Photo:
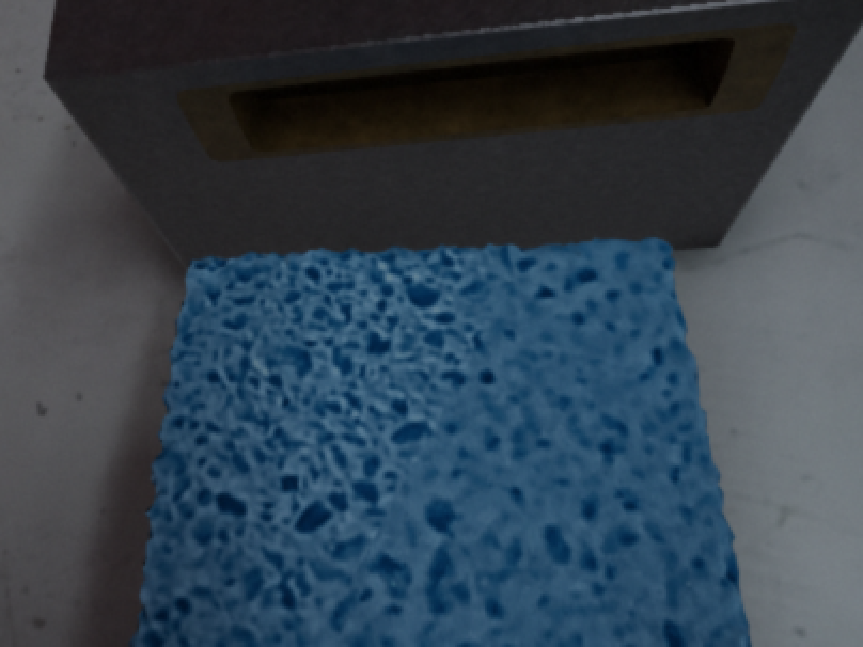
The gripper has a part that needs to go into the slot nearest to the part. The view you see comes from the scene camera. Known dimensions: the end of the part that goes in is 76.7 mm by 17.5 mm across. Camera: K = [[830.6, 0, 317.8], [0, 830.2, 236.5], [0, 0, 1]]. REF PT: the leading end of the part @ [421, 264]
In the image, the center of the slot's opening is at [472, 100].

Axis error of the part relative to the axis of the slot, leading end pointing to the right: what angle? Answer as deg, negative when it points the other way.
2
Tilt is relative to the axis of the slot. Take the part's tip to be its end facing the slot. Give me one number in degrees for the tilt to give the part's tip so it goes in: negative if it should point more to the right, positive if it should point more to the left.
+2°
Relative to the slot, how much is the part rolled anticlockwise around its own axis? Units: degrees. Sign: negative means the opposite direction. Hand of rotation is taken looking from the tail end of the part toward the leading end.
-1
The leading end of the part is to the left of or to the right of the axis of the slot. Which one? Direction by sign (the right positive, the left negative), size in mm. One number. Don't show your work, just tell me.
-10.8
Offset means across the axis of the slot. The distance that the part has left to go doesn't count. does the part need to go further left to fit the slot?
no
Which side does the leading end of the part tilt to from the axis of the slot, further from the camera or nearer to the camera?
further
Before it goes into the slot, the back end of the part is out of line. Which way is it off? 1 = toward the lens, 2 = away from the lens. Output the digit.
1
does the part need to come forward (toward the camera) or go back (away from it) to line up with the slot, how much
forward, 12.2 mm
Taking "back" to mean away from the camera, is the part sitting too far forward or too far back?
too far back
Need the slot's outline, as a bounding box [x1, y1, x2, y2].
[224, 35, 743, 153]
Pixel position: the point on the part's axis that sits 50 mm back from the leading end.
[433, 588]
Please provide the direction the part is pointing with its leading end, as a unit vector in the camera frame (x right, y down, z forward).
[0.03, -0.86, 0.51]
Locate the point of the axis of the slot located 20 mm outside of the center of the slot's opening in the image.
[485, 208]
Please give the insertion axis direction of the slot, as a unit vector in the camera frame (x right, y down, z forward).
[-0.02, -0.90, 0.44]
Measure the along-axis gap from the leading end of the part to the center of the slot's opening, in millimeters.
22.9 mm
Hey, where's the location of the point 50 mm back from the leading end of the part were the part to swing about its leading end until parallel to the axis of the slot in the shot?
[447, 591]
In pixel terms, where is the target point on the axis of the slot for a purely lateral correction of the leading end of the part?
[487, 225]
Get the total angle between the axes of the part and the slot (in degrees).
6°
